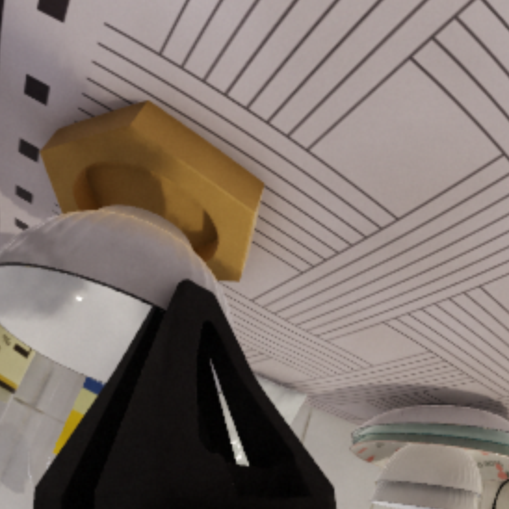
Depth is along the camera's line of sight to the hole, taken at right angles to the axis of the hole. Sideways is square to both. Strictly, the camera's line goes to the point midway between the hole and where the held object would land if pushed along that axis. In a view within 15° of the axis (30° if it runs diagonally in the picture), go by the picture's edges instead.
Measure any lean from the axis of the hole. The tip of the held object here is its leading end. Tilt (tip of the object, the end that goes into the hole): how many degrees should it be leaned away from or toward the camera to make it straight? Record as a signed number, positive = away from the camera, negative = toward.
-6°
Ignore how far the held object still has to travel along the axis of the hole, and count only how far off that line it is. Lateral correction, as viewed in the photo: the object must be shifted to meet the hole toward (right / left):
Left
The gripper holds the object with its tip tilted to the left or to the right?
The tip is tilted to the left.
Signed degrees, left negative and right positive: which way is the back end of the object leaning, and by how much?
+4°
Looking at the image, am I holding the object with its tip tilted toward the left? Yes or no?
Yes
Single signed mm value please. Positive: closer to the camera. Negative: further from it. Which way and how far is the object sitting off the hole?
9.6
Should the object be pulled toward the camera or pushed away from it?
pushed
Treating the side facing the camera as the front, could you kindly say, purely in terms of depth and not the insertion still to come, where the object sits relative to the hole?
In front of it
